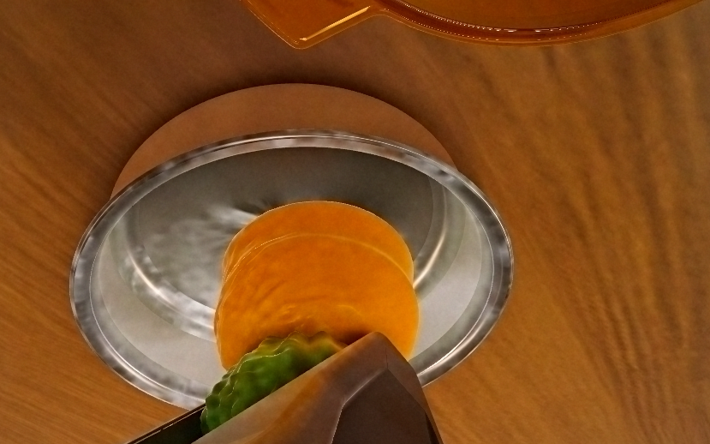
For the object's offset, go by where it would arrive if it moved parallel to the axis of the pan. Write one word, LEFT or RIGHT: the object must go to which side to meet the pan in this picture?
LEFT

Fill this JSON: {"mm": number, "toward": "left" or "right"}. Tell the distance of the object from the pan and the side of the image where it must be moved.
{"mm": 5.5, "toward": "left"}

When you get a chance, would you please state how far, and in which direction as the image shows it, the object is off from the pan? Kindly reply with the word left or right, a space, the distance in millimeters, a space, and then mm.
right 5.5 mm

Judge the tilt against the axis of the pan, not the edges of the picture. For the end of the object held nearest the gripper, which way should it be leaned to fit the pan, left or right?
right

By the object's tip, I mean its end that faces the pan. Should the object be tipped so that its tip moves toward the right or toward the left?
Its tip should move toward the left.

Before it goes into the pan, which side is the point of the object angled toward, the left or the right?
It's angled toward the right.

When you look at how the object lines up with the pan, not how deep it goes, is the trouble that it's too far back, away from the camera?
No

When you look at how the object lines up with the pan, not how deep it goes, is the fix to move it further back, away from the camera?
Yes

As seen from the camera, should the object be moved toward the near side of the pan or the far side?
far

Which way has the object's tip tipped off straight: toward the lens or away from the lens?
Away from the lens, by 5.5°.

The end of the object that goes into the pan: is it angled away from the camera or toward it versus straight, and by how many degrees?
Away from the camera, 5.5°

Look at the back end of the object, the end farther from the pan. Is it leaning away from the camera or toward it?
Toward it
